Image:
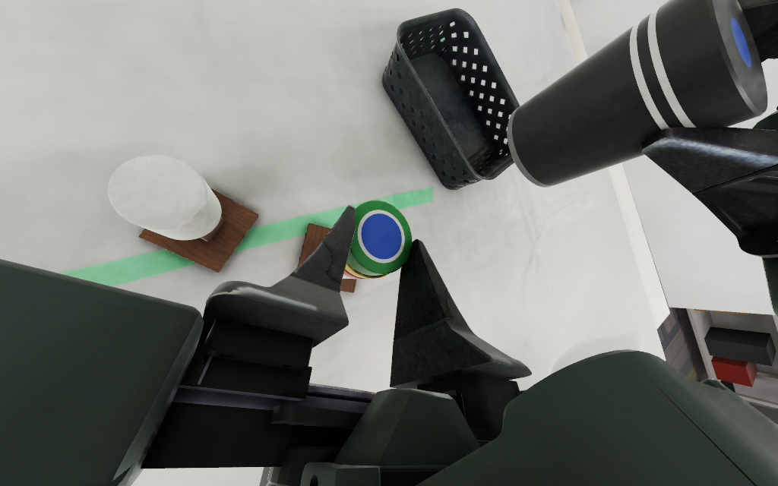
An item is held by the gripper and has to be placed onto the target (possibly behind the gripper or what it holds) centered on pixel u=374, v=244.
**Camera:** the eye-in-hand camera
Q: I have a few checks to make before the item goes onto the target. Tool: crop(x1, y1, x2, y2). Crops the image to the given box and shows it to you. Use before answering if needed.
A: crop(280, 180, 430, 330)
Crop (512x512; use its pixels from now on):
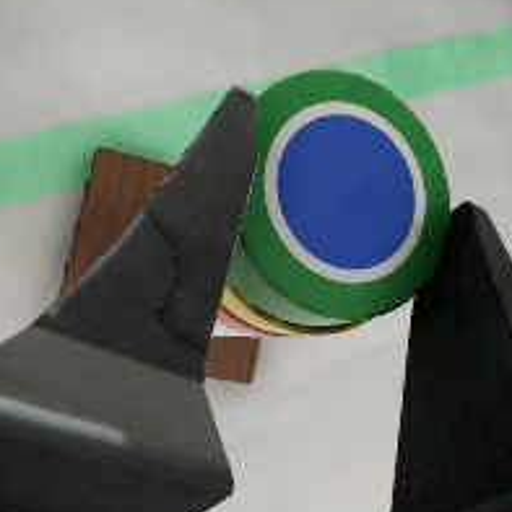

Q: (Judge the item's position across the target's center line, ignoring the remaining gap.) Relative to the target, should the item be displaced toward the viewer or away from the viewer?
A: Away from the viewer

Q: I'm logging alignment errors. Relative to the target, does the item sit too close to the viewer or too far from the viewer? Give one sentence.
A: It sits too close to the viewer.

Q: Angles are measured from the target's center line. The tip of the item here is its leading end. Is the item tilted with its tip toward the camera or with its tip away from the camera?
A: It's tilted 7.2° with its tip toward the camera.

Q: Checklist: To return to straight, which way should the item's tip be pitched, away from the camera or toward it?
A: The tip should be pitched 7.2° away from the camera.
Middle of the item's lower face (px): [311, 206]
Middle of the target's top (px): [321, 218]
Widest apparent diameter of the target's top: 233 px
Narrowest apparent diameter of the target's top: 213 px
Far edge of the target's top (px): [417, 183]
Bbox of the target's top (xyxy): [207, 104, 423, 335]
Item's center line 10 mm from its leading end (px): [340, 194]
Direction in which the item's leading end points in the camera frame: [-0.52, 0.18, 0.84]
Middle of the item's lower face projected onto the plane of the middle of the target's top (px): [305, 208]
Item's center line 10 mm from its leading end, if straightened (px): [333, 197]
